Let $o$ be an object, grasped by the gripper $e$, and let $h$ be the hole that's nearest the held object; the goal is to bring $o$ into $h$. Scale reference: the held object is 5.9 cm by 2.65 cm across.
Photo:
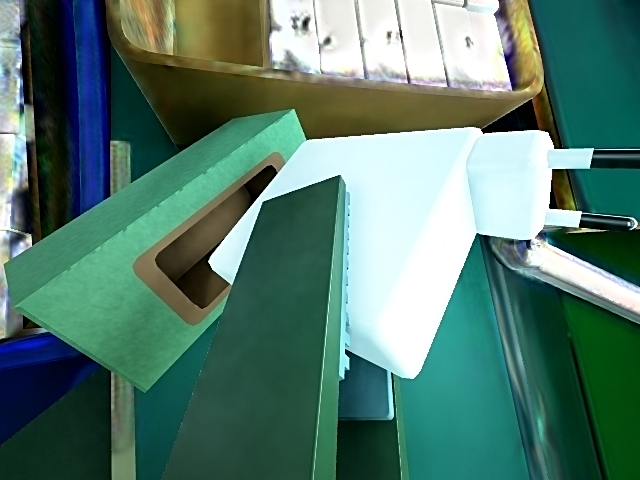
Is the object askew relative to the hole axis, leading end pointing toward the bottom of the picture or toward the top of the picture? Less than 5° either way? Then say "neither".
neither
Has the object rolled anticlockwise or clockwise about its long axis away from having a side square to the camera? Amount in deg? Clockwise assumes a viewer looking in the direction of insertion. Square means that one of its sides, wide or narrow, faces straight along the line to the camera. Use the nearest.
Clockwise, 34°
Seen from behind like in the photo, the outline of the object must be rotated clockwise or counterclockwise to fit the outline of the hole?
clockwise
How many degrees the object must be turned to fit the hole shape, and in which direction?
10° clockwise
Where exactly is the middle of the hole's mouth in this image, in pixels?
(238, 233)
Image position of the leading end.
(278, 218)
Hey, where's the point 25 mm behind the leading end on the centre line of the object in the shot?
(329, 227)
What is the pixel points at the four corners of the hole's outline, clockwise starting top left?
(150, 259), (272, 161), (298, 215), (201, 312)
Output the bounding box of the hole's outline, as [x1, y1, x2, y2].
[150, 161, 298, 312]
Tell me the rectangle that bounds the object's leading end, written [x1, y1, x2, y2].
[203, 139, 330, 300]
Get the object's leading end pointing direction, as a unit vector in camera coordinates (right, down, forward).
[-0.74, -0.16, 0.66]
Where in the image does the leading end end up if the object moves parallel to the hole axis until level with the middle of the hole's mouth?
(242, 211)
